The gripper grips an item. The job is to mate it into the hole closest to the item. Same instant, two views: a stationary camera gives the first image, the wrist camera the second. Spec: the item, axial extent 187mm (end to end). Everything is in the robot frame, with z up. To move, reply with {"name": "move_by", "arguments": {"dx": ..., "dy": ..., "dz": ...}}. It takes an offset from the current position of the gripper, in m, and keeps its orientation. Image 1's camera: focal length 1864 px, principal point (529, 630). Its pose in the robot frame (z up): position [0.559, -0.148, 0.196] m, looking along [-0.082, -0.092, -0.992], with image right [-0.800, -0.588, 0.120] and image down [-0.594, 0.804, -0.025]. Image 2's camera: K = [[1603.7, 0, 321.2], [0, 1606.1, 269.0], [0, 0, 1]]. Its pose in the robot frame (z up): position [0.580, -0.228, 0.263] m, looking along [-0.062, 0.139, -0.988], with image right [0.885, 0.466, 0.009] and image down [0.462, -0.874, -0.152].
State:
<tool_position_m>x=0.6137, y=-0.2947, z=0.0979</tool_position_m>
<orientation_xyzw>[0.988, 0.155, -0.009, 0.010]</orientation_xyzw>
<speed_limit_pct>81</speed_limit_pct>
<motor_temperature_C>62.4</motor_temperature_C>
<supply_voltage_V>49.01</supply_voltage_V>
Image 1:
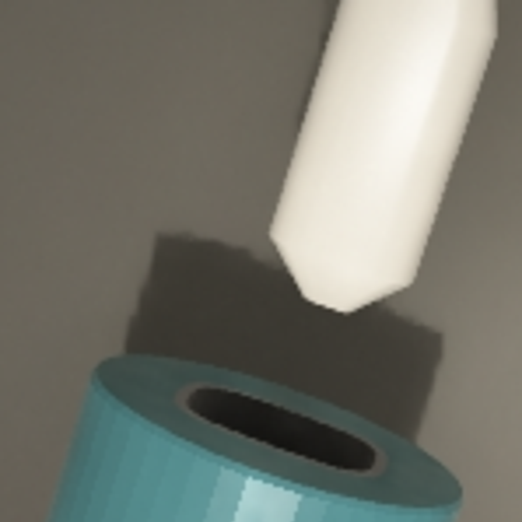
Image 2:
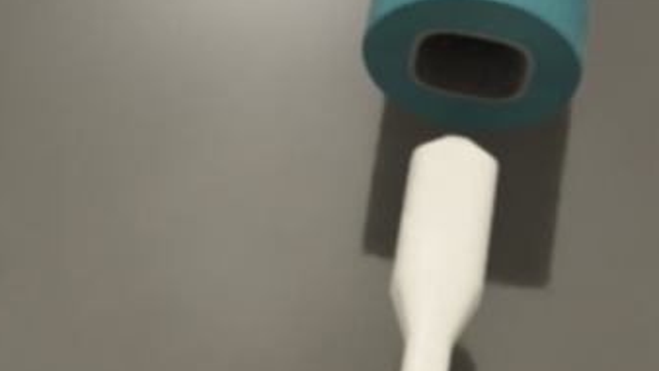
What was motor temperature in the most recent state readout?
62.4 C
